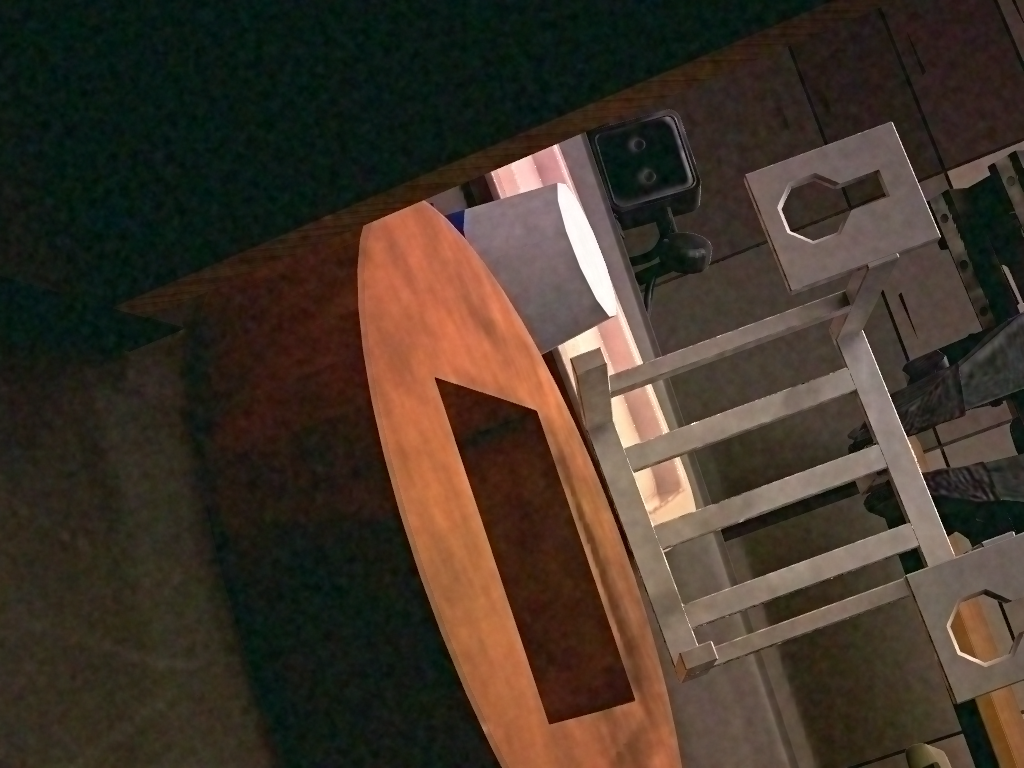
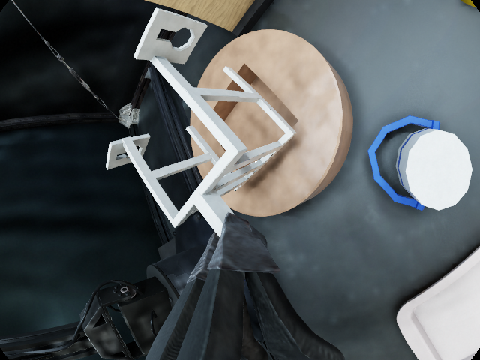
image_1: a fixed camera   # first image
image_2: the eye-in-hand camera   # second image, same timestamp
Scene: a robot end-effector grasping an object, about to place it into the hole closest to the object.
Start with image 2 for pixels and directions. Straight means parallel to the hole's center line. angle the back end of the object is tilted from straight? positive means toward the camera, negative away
+11°

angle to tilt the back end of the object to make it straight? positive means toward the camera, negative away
-11°

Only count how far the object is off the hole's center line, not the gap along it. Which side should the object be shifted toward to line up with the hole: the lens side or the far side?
the far side

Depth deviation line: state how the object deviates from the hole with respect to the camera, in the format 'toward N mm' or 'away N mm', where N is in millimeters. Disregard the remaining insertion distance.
toward 8 mm

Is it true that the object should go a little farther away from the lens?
Yes

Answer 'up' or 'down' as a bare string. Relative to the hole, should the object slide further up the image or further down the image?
up

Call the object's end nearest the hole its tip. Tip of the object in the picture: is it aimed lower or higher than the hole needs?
higher

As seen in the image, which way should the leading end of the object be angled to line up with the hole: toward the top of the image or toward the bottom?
bottom

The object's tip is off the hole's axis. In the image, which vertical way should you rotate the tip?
Down
